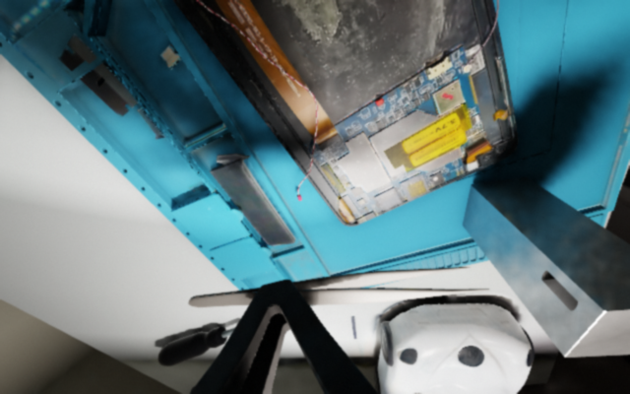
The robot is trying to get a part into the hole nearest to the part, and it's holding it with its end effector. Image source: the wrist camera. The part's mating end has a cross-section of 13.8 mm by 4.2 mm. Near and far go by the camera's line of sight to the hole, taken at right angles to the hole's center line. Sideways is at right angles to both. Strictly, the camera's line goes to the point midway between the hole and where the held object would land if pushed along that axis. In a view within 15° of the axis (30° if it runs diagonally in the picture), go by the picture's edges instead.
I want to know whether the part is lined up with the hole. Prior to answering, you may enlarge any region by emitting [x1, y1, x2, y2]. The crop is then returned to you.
[260, 34, 620, 394]
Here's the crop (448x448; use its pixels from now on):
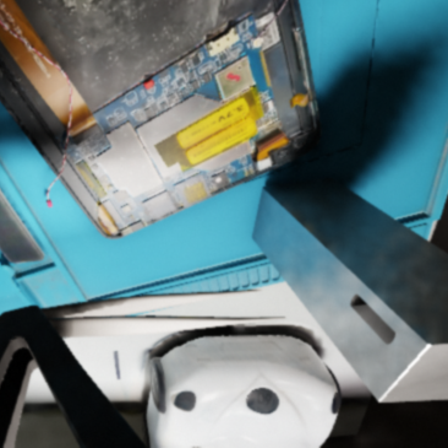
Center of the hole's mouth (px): (371, 318)
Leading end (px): (273, 303)
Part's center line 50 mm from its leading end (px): (129, 315)
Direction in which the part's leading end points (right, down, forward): [0.99, -0.13, -0.09]
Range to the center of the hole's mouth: 15.0 cm
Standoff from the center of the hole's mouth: 32.2 mm
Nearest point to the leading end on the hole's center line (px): (272, 325)
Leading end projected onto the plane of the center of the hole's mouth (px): (375, 293)
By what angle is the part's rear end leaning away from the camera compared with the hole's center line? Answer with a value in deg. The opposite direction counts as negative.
-2
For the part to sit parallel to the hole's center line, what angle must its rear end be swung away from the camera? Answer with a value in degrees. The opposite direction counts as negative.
2
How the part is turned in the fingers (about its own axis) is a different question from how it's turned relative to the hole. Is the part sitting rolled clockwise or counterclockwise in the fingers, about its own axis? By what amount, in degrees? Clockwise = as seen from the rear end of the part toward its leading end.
Counterclockwise, 6°
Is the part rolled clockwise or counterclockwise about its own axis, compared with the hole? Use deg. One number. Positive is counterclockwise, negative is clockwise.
9
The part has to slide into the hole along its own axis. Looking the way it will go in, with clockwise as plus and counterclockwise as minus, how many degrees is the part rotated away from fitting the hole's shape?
-9°
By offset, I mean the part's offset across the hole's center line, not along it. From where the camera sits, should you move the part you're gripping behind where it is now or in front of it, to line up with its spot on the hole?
Behind
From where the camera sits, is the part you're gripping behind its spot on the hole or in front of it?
In front
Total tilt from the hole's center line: 2°
